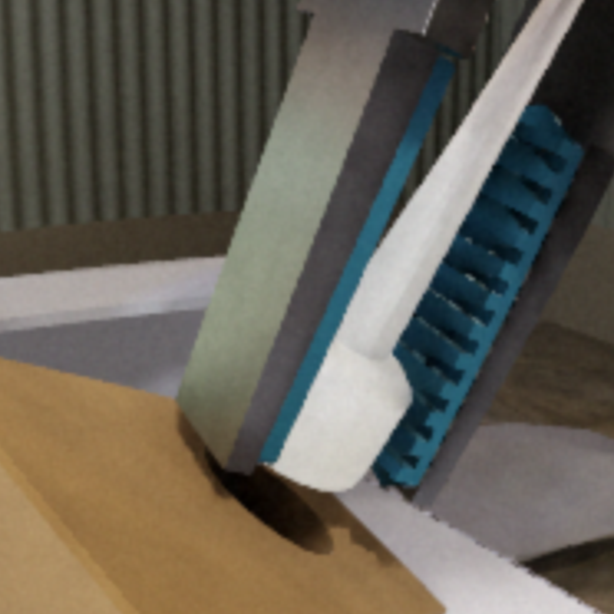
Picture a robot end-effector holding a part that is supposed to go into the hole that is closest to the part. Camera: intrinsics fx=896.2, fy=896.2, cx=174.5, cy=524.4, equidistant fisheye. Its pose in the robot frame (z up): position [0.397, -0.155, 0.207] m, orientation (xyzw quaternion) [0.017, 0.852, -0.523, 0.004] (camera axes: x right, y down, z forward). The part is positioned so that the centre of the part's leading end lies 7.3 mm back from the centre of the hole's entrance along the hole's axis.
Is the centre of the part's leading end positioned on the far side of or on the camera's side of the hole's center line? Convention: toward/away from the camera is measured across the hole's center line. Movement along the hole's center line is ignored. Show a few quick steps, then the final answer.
Leading end at [295, 440], hole at [270, 498]
Gap along the axis ≈ 7.3 mm
Pushed straight in, it lands at [261, 482]
Its miss has a component of 5.8 px away from the camera
Scale that way ≈ 2.07 px/mm
Offset = 5.8 / 2.07 = 2.8 mm
Answer: far side
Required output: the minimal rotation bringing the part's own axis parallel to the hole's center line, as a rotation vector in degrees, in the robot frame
[10, -11, 8]
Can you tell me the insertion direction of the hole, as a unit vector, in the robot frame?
[0.60, 0.00, -0.80]
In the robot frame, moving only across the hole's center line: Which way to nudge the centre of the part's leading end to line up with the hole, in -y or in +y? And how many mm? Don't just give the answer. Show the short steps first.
Move right ≈ 2.2 mm, along [-0.75, 0.35, -0.56]
Move away from the camera ≈ -2.8 mm, along [-0.28, -0.94, -0.21]
y: 2.2 × 0.35 + -2.8 × -0.94 = 3.4 mm
Answer: +y, 3.4 mm
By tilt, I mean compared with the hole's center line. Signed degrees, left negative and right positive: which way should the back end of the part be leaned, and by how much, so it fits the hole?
+6°
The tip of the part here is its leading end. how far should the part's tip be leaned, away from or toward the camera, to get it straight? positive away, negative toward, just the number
-16°
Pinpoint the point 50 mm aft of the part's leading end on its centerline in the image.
[505, 97]
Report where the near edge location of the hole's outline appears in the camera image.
[255, 517]
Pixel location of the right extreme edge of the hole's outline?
[334, 550]
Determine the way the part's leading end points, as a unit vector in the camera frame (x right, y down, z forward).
[-0.40, 0.70, 0.59]
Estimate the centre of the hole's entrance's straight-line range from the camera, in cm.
11.4 cm
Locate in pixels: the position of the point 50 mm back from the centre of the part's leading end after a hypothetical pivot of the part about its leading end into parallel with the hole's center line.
[539, 135]
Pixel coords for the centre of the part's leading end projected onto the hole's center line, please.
[306, 454]
